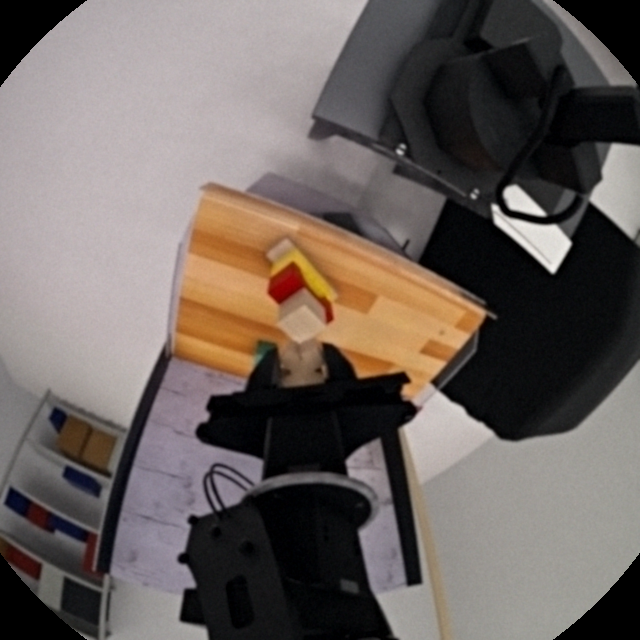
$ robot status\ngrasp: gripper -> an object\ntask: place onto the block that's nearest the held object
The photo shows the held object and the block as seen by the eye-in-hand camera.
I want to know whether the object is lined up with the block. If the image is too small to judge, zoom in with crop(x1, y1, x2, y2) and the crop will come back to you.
crop(230, 270, 370, 410)
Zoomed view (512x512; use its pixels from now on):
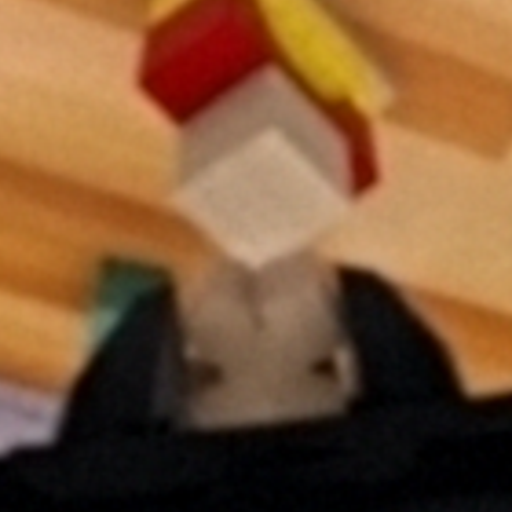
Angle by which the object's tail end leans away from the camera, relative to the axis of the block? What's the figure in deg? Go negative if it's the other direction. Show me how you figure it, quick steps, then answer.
Leading end at (264, 318)
20 mm back along its center line: (263, 355)
If it were straight, that would be at (265, 397)
The difference has a component of 33.8 px toward the camera
At about 3.9 px/mm, that's 33.8 / 3.9 = 8.7 mm
Its tail end leans asin(8.7 / 20) = 26° that way, so its leading end points away from the camera
=> -26
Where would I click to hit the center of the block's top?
(262, 208)
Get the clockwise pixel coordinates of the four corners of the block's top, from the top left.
(168, 202), (273, 129), (356, 214), (253, 278)
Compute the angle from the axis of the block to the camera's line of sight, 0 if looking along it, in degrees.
38°
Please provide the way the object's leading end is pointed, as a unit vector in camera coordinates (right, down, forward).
[-0.06, -0.18, 0.98]
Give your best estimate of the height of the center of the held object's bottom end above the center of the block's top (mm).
34.4 mm
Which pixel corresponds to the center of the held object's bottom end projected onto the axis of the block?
(264, 319)
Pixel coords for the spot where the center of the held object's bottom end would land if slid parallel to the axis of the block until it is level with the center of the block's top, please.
(262, 207)
